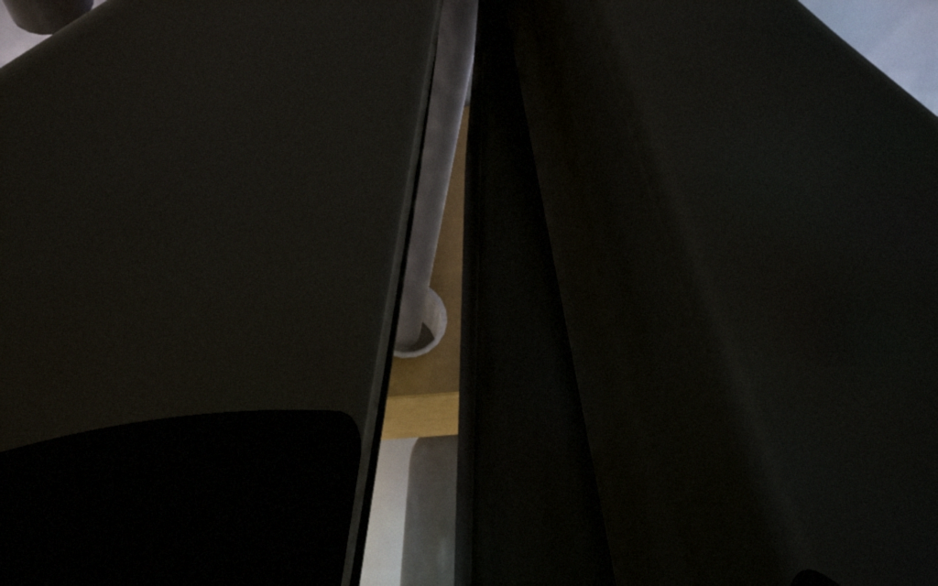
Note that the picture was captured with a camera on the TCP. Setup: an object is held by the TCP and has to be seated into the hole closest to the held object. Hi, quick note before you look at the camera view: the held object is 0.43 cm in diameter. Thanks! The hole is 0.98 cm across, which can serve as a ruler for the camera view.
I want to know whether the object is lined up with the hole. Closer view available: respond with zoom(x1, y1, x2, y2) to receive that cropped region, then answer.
zoom(300, 220, 500, 420)
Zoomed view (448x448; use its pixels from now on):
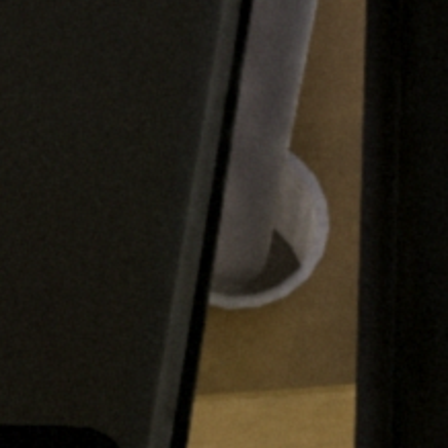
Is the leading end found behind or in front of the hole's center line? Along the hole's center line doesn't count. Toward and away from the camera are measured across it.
in front
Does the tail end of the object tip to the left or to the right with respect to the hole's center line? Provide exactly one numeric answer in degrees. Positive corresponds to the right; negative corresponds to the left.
+1
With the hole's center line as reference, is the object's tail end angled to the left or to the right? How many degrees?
right, 1 degree
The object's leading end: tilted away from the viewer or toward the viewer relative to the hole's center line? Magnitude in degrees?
toward, 1 degree
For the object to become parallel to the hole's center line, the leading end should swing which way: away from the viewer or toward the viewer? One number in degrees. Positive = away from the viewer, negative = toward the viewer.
+1
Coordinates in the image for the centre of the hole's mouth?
(235, 220)
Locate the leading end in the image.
(231, 250)
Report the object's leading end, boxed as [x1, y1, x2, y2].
[194, 217, 268, 284]
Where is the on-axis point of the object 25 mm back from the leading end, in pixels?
(259, 68)
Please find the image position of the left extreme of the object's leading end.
(194, 246)
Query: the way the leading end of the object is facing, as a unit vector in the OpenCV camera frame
[-0.11, 0.40, 0.91]
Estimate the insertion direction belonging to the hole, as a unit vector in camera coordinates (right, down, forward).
[-0.10, 0.38, 0.92]
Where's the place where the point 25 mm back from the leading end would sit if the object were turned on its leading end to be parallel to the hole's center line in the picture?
(249, 78)
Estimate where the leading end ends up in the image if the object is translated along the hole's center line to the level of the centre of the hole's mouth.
(230, 255)
